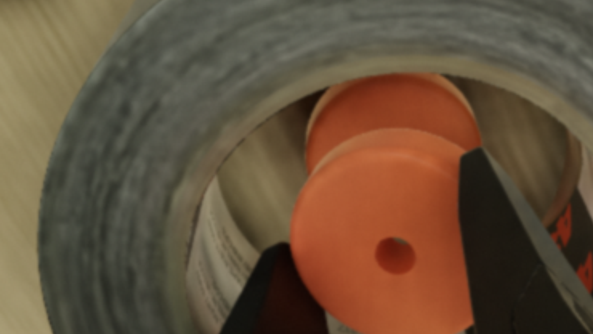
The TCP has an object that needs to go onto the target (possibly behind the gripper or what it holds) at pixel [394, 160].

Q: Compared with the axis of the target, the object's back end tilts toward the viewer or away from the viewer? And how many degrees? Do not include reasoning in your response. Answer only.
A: Toward, 3 degrees

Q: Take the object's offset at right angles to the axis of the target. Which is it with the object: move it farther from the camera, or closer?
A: Move it farther from the camera, 4 mm.

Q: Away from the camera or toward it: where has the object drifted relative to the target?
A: Toward it
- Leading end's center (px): [405, 223]
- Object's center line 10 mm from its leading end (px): [393, 252]
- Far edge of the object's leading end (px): [416, 314]
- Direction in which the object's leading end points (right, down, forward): [0.25, -0.33, 0.91]
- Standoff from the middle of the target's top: 3.2 cm
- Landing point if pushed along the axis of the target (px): [393, 142]
